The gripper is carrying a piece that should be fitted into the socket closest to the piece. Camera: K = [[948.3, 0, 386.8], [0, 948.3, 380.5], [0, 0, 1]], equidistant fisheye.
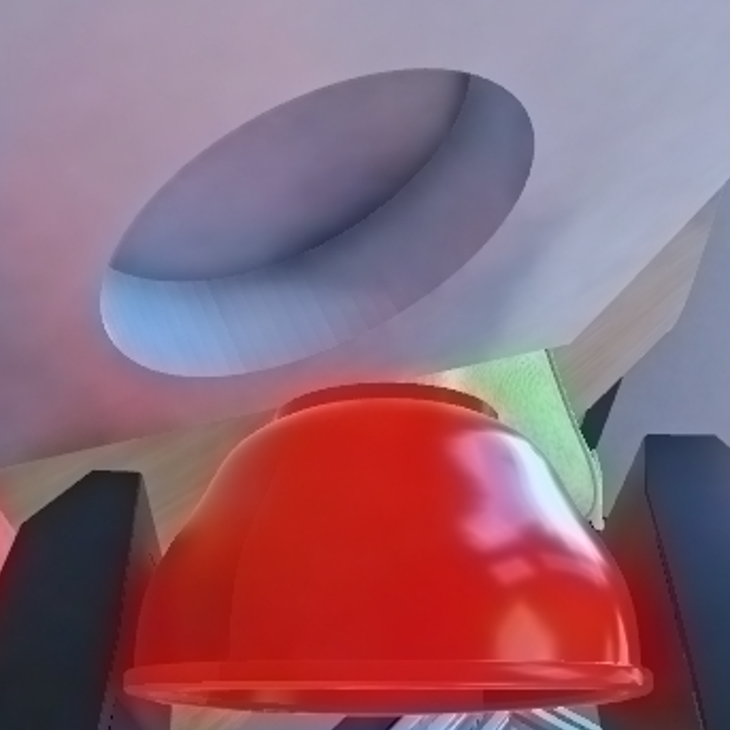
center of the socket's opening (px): [328, 244]
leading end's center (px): [386, 425]
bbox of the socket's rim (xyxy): [100, 69, 533, 376]
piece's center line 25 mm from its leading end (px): [387, 685]
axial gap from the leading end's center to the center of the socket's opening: 9.7 mm
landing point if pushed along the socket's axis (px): [344, 343]
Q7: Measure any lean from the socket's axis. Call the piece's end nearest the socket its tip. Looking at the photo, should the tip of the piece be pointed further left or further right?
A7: It should be pointed further left.
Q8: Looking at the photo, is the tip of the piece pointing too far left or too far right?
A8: It's pointing too far right.
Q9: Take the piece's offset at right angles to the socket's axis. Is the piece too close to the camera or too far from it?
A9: Too far
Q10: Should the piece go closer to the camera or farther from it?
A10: Closer
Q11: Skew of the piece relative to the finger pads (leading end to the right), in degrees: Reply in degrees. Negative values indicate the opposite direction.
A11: -0.7
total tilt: 25.6°
